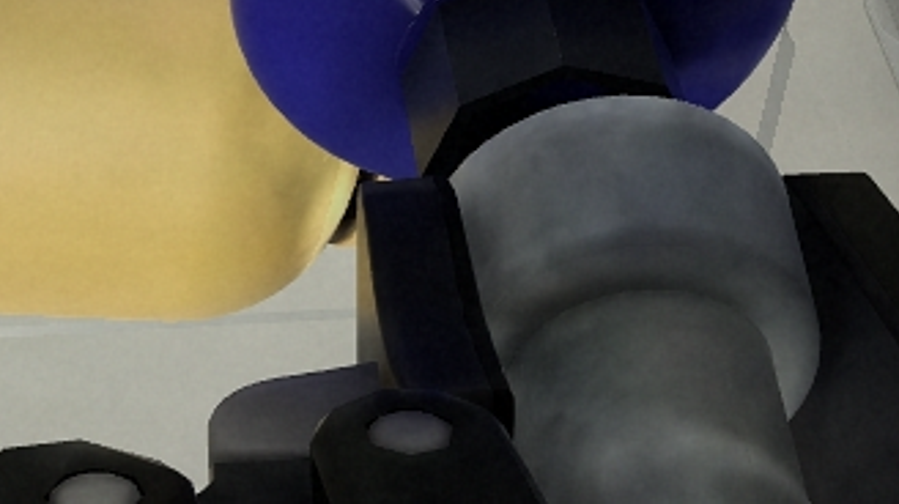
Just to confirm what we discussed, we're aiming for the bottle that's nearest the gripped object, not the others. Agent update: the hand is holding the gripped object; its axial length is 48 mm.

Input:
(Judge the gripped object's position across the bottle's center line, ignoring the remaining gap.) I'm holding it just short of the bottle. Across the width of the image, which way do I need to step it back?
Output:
To the left.
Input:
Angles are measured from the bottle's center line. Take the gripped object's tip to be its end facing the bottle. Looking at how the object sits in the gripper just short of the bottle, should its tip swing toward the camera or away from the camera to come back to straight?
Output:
Its tip should swing 5° toward the camera.
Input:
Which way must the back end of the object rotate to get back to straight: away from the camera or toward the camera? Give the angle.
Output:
Away from the camera, 5°
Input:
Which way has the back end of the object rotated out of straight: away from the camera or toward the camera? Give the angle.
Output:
Toward the camera, 5°
